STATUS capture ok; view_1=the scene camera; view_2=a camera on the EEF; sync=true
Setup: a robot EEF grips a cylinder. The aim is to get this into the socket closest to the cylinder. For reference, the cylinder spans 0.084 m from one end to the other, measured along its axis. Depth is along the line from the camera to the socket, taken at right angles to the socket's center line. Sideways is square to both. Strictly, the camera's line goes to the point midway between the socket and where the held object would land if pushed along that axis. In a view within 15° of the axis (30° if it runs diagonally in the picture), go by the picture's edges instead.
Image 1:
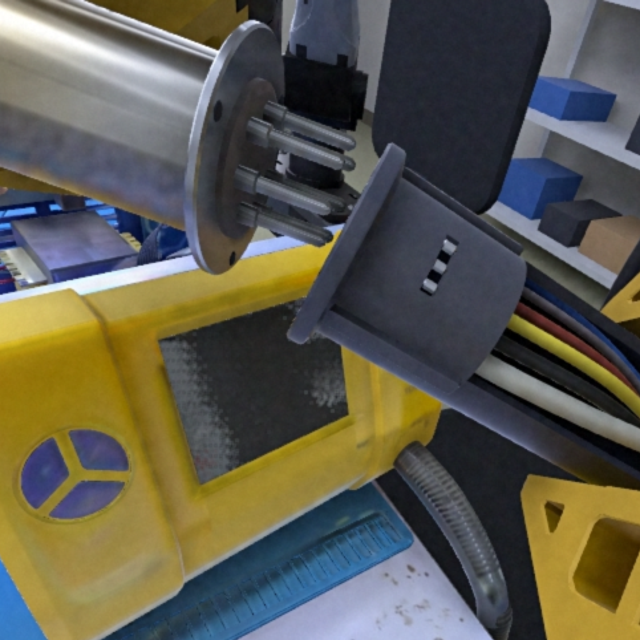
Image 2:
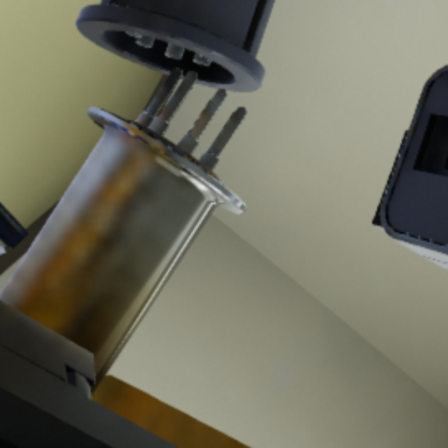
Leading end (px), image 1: [341, 197]
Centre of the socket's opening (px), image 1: [335, 243]
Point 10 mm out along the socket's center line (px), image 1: [271, 204]
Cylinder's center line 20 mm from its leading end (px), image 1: [187, 141]
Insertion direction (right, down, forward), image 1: [0.86, 0.45, 0.24]
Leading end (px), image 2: [212, 90]
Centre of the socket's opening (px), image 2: [167, 57]
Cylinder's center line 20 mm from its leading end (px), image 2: [142, 196]
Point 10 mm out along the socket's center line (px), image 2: [146, 117]
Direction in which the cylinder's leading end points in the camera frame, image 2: [0.55, -0.83, -0.08]
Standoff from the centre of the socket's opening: 0.20 cm
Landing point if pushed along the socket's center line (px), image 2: [216, 78]
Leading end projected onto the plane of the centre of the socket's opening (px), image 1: [355, 206]
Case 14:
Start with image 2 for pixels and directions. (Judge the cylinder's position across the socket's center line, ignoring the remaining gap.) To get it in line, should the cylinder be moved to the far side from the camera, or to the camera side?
To the camera side, 3.0 mm.
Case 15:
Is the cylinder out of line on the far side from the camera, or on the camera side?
On the far side from the camera, 3.0 mm.
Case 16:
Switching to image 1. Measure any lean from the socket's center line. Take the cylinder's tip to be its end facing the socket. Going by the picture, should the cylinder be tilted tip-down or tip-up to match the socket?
tip-down
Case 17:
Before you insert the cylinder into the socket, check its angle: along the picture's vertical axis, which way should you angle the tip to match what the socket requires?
Down
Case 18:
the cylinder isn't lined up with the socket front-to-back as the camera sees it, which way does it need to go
back, away from the camera
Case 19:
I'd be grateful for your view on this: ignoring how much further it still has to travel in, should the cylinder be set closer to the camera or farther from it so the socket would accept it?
farther
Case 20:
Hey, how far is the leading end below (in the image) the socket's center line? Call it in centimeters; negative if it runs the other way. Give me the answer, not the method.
-0.55
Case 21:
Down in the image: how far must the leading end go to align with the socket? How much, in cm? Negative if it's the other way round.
0.55
